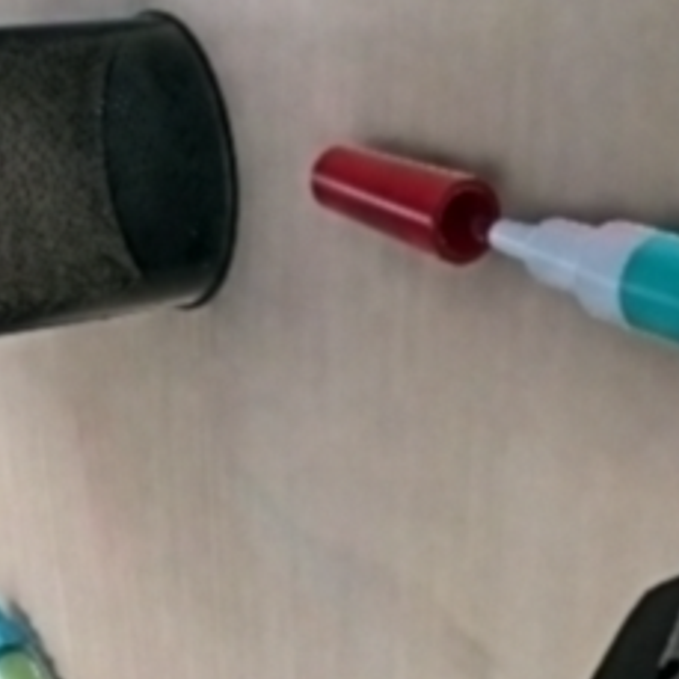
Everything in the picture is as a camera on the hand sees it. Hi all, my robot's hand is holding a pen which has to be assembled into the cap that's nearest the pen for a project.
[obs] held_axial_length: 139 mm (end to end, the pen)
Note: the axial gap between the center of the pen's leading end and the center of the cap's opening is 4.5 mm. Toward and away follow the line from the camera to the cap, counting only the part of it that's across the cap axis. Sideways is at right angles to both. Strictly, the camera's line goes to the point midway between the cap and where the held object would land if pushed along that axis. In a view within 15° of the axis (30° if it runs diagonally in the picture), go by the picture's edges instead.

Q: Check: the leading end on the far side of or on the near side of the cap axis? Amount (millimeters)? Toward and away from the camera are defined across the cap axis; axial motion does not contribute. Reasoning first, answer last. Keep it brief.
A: Leading end at (475, 226), cap at (467, 222)
Gap along the axis ≈ 4.5 mm
Pushed straight in, it lands at (459, 220)
Its miss has a component of 8.0 px to the near side
Scale that way ≈ 4.13 px/mm
Offset = 8.0 / 4.13 = 1.9 mm
So: near side, 1.9 mm
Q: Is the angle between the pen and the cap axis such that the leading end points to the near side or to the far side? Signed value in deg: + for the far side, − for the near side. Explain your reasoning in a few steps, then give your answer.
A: Leading end at (475, 226)
30 mm back along its center line: (592, 263)
If it were straight, that would be at (593, 264)
The difference has a component of 1.5 px to the near side
At about 4.18 px/mm, that's 1.5 / 4.18 = 0.4 mm
Its back end leans asin(0.4 / 30) = 1° that way, so its leading end points to the far side
So: 1
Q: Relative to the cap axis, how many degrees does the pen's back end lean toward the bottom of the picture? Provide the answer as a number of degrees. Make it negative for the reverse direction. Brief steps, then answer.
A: Leading end at (475, 226)
30 mm back along its center line: (592, 263)
If it were straight, that would be at (593, 264)
The difference has a component of 1.0 px toward the top of the picture
At about 6.15 px/mm, that's 1.0 / 6.15 = 0.2 mm
Its back end leans asin(0.2 / 30) = 0° that way
So: 0
